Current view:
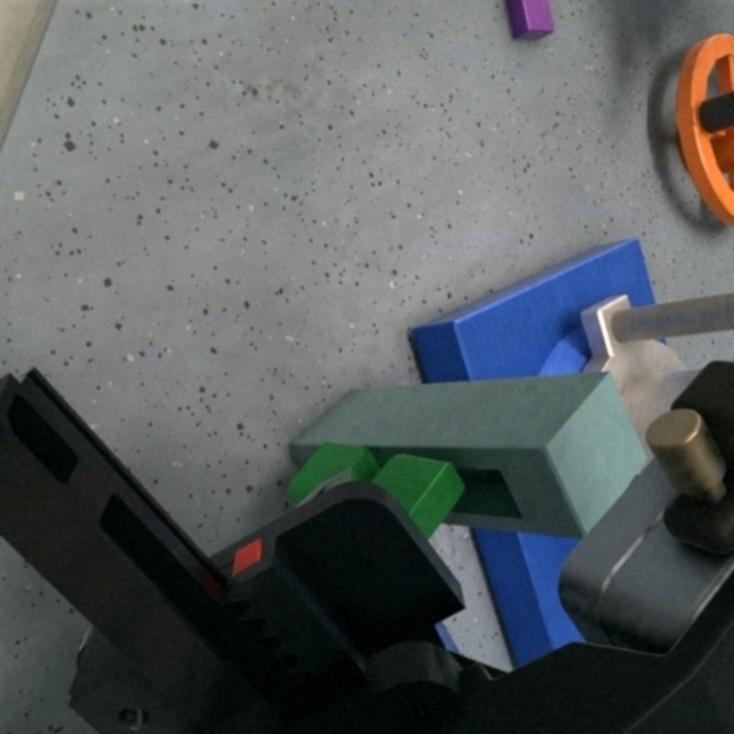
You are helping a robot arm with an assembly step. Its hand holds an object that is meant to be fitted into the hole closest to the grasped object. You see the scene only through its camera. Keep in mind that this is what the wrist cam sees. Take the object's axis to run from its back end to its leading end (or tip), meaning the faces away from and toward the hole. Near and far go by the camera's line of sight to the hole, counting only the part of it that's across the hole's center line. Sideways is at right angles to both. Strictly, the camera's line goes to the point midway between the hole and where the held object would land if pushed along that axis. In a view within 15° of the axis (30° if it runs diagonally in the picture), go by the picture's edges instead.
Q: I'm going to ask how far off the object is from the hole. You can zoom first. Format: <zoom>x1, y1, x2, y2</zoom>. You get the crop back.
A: <zoom>180, 220, 510, 550</zoom>
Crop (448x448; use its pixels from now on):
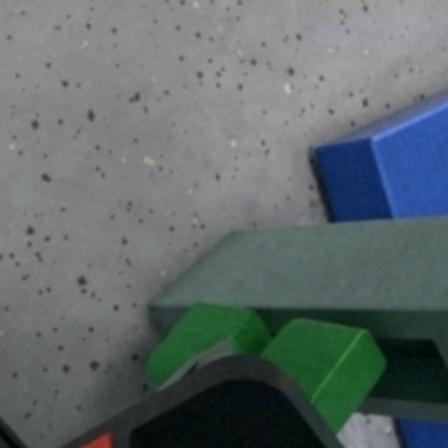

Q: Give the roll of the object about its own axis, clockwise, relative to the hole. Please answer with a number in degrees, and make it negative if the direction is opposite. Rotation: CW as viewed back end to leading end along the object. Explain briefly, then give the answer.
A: Across its leading end, its midline runs from x=275, y=310 to x=299, y=346
Matched to the hole, that would run from x=274, y=310 to x=301, y=346
So it's rolled about 6° clockwise
Answer: 6

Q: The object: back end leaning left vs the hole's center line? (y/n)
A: no

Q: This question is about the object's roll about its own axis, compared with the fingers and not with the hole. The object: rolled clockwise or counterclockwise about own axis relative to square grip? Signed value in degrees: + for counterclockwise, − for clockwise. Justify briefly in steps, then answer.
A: Across its leading end, its midline runs from x=275, y=310 to x=299, y=346
Square in the fingers, that would run from x=274, y=310 to x=301, y=347
So it's rolled about 6° clockwise
Answer: -6

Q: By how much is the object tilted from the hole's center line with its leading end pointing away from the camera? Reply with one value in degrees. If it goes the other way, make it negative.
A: -7

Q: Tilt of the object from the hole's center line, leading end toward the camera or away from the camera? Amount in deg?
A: toward, 7°

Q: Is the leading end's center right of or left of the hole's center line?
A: left

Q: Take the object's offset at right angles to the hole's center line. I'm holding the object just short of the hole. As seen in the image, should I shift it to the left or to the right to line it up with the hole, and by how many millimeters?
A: To the right, 12.8 mm

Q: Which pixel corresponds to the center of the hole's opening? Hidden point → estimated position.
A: x=345, y=366

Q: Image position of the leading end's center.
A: x=288, y=328

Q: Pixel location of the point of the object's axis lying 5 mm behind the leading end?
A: x=273, y=347

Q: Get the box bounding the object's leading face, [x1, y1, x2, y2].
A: [199, 297, 390, 365]

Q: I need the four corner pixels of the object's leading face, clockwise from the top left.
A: x=199, y=297, x=366, y=325, x=390, y=365, x=223, y=331

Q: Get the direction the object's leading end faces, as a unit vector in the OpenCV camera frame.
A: [0.59, -0.66, 0.47]

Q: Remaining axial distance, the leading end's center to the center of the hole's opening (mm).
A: 2.4 mm

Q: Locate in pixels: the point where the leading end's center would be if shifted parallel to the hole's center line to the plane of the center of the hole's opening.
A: x=295, y=321
